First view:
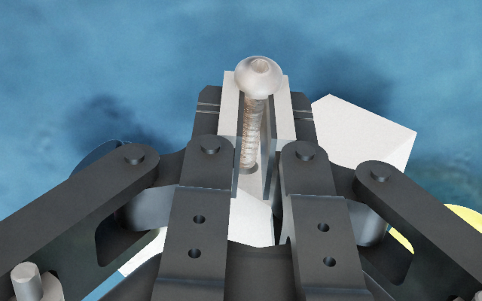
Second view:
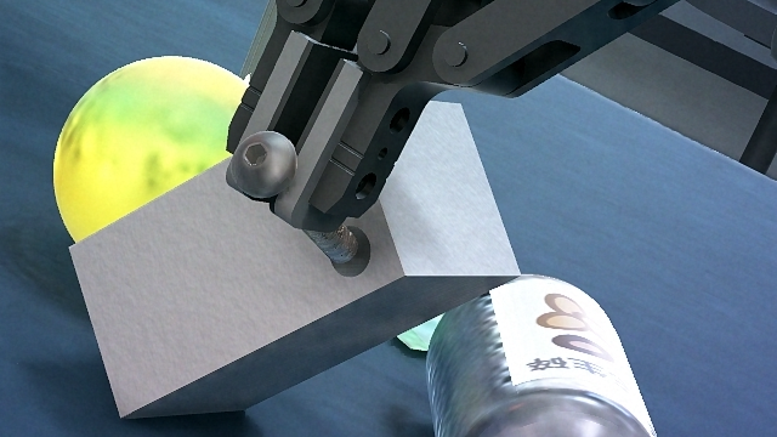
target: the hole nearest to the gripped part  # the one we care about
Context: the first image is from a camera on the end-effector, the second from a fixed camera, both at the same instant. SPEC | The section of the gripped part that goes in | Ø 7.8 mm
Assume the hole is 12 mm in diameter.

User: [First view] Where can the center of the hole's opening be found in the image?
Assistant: (242, 165)
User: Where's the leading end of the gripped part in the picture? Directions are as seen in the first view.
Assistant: (245, 161)
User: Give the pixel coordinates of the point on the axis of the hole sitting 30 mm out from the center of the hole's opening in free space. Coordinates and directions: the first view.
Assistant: (253, 94)
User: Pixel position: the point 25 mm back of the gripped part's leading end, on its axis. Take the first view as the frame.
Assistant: (251, 123)
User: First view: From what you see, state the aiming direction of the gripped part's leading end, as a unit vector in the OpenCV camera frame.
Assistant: [-0.07, 0.53, 0.85]
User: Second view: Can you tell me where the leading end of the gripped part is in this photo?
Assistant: (343, 248)
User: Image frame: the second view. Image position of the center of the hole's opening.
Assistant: (349, 251)
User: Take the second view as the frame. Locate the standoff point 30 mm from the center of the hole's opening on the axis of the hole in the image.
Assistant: (270, 250)
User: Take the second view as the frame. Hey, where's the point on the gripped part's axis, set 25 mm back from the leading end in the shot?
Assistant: (305, 207)
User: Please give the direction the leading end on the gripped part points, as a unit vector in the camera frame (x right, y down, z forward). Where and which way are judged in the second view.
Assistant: [0.33, 0.38, 0.87]
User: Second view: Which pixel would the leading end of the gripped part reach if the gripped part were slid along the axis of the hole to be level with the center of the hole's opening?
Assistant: (348, 248)
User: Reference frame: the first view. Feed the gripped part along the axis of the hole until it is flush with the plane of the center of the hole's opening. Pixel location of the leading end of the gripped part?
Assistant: (244, 165)
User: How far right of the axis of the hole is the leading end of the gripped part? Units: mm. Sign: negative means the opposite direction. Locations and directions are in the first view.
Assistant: 0.7
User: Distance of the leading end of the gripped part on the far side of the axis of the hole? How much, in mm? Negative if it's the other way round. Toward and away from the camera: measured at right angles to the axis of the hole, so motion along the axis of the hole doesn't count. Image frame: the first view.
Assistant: -0.3
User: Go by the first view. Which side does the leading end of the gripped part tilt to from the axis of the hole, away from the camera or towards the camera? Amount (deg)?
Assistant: 25° away
